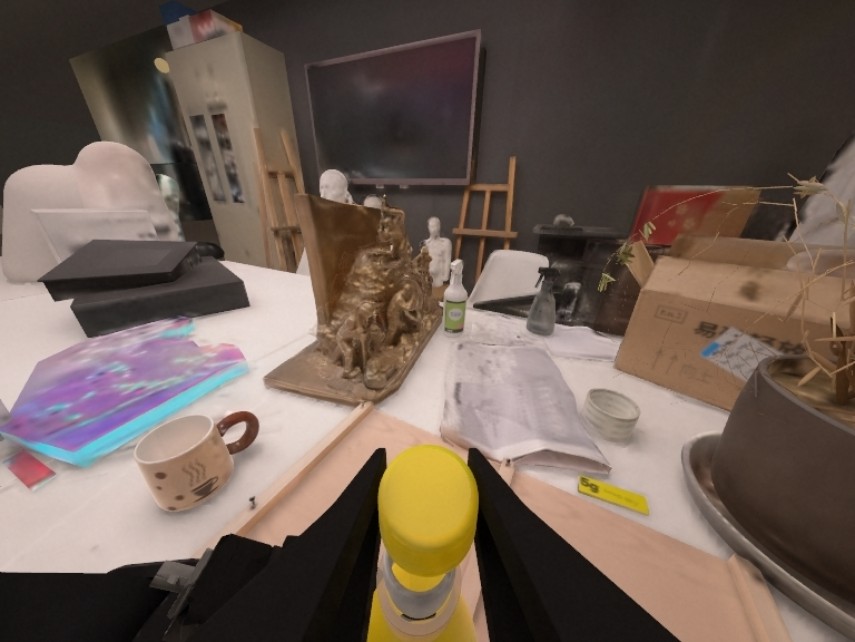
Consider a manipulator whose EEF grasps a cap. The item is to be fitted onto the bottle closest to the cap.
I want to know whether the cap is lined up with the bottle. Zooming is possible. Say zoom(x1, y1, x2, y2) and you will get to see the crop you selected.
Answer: zoom(340, 432, 550, 642)
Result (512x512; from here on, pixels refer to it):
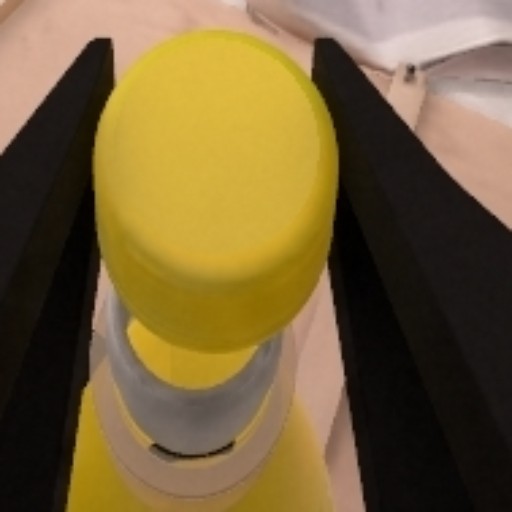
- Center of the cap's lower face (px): [214, 204]
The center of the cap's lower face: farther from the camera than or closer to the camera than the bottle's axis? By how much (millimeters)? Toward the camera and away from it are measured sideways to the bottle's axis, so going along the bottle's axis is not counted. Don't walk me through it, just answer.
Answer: 0.0 mm
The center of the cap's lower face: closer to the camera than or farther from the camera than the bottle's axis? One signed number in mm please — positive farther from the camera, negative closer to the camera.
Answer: 0.0
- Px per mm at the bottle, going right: 6.7
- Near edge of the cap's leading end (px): [212, 357]
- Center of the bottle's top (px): [194, 291]
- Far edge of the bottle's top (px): [197, 200]
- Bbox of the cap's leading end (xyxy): [97, 90, 330, 356]
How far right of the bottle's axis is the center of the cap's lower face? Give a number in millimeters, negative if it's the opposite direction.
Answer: 2.5
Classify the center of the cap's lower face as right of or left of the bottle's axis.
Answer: Right
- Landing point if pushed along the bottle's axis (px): [211, 291]
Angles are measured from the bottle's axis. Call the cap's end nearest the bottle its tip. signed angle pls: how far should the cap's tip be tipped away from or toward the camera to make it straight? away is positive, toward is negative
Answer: -7°
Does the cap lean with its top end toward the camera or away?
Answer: toward
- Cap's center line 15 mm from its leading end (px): [216, 146]
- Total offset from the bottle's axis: 2.6 mm
